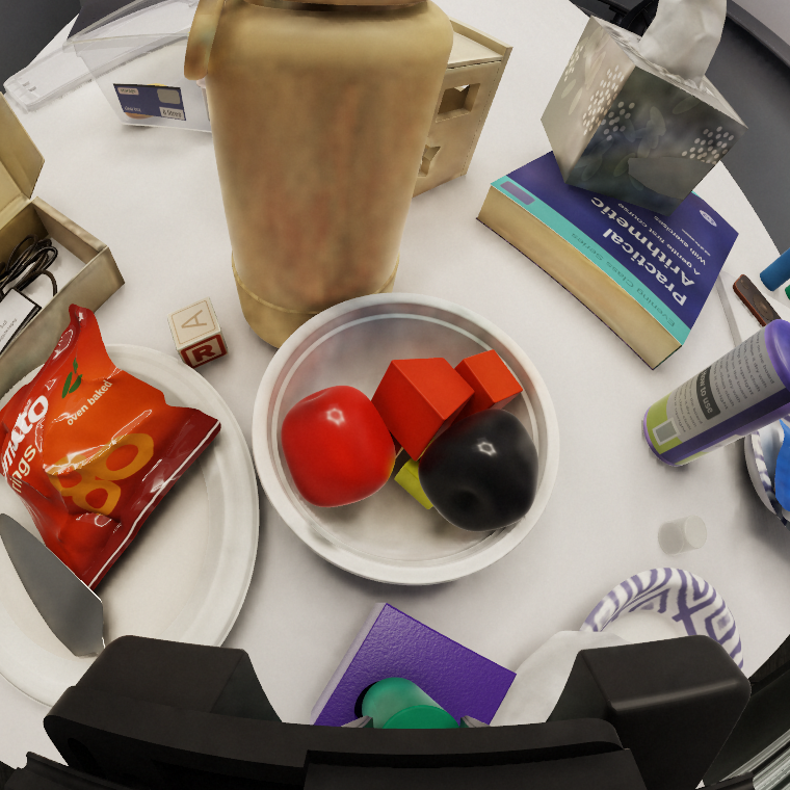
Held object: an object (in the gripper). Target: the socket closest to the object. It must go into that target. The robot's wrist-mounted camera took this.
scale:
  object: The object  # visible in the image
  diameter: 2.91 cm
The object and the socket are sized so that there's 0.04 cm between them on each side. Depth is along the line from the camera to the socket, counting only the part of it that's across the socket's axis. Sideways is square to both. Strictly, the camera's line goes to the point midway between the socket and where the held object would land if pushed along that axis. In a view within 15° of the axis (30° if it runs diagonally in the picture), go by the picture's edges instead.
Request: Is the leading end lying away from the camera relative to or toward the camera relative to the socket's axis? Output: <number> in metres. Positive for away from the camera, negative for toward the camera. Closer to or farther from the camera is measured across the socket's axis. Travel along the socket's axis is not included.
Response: -0.0002
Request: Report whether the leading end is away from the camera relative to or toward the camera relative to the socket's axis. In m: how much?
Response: toward, 0.0002 m
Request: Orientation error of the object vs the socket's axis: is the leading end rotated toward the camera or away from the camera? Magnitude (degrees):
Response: toward, 1 degree
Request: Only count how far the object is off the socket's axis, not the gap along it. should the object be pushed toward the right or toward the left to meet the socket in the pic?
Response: toward the left
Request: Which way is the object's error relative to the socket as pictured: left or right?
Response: Right
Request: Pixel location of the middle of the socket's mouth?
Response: (387, 711)
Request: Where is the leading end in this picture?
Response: (394, 707)
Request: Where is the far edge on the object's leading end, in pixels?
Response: (409, 733)
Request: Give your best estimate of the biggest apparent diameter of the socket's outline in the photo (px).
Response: 66 px
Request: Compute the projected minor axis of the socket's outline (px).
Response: 62 px
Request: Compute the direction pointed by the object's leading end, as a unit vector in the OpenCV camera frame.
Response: [-0.18, 0.26, 0.95]
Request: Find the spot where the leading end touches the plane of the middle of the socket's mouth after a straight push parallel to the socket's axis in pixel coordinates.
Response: (393, 707)
